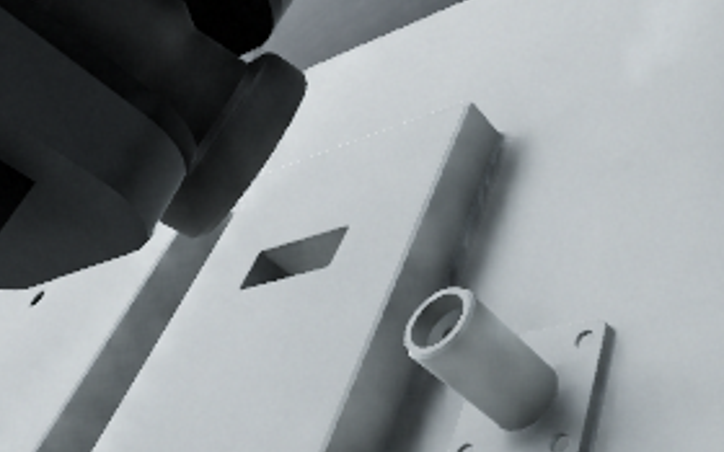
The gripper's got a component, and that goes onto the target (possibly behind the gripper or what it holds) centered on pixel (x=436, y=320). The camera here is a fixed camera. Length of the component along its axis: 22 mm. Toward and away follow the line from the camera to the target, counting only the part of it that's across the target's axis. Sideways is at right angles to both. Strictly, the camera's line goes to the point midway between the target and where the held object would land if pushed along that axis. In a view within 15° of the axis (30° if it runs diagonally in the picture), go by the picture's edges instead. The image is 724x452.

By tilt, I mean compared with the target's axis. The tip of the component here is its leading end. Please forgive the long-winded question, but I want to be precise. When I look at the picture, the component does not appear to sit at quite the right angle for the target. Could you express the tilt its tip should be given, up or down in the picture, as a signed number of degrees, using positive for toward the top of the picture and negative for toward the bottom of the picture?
-11°
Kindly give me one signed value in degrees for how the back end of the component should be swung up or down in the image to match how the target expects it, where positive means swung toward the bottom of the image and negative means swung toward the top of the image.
-11°
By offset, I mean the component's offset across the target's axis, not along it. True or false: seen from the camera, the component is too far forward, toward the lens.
True
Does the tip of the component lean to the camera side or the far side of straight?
It leans to the camera side, by 12°.
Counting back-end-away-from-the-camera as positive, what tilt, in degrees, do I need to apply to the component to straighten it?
-12 degrees
